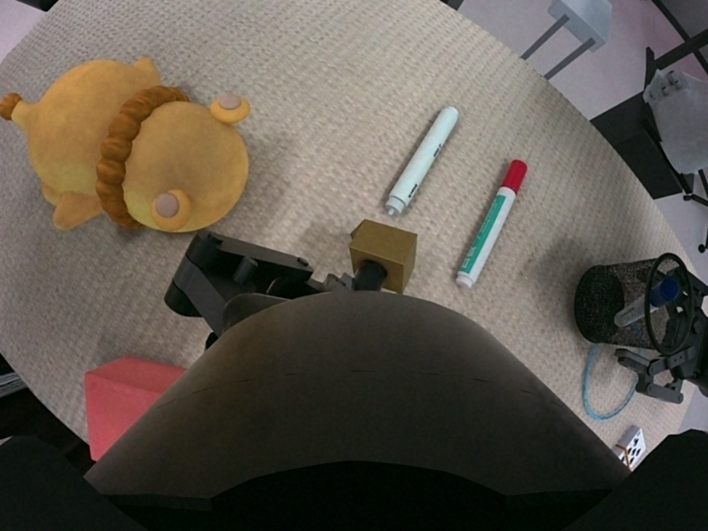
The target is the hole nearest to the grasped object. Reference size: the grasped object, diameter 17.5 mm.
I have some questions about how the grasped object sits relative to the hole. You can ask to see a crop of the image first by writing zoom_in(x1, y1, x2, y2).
zoom_in(320, 220, 420, 320)
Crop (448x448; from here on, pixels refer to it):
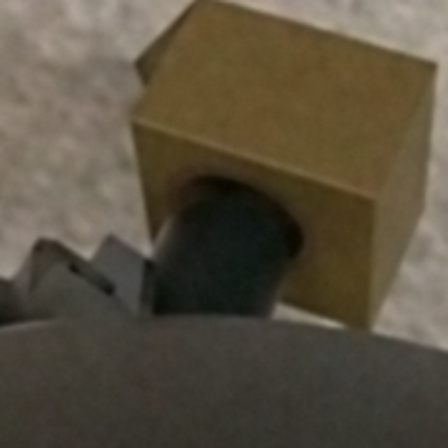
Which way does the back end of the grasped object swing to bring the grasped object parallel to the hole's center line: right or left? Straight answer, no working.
left
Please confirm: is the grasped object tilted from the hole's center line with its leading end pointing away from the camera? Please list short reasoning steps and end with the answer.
If it were straight, the grasped object would be seen about 62° from end-on
It's seen about 35° from end-on
Its back end leans 62 - 35 = 27° towards the camera, so its leading end points away from the camera
Final answer: yes
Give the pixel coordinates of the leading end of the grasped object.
(225, 250)
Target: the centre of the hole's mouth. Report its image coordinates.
(240, 219)
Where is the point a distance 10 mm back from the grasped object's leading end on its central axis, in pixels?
(208, 291)
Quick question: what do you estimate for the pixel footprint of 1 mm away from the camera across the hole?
3.7
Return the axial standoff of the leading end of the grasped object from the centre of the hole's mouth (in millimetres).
5.0 mm
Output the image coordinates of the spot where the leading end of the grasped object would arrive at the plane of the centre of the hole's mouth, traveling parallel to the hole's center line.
(240, 220)
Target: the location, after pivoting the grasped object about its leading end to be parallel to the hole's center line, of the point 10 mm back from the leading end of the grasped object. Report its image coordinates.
(194, 310)
